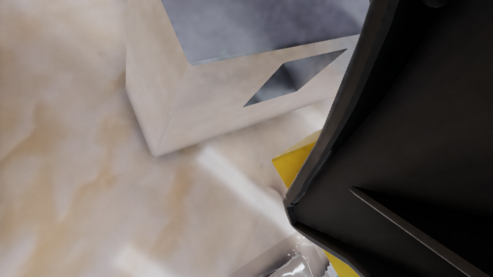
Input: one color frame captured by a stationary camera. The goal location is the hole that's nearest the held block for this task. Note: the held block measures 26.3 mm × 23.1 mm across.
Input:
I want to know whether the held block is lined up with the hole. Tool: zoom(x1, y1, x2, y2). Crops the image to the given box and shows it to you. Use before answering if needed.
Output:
zoom(210, 10, 410, 210)
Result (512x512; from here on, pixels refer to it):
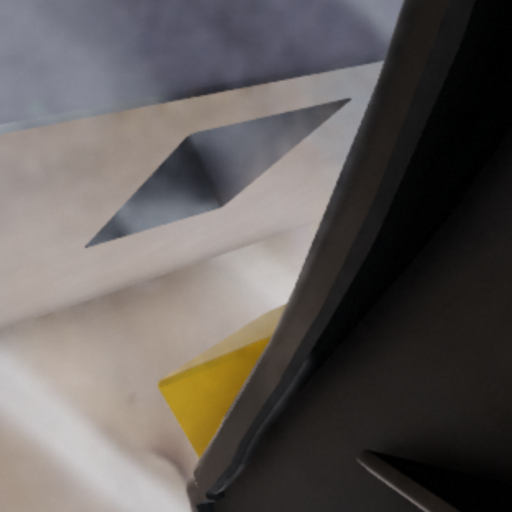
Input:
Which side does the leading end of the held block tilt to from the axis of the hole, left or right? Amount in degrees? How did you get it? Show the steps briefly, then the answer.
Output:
Leading end at (264, 323)
10 mm back along its center line: (303, 389)
If it were straight, that would be at (298, 393)
The difference has a component of 5.9 px right
At about 7.93 px/mm, that's 5.9 / 7.93 = 0.7 mm
Its back end leans asin(0.7 / 10) = 4° that way, so its leading end points left
So: 4° left
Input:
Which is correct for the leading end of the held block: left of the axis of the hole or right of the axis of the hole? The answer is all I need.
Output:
Left
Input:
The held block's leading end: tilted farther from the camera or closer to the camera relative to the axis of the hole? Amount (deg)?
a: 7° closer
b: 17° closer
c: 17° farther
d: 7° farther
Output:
a
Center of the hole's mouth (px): (209, 178)
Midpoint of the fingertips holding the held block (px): (261, 401)
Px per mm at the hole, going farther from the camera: 1.9
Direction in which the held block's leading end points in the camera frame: [-0.50, -0.86, 0.03]
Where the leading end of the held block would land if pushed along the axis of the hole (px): (198, 187)
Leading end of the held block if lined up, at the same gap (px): (277, 316)
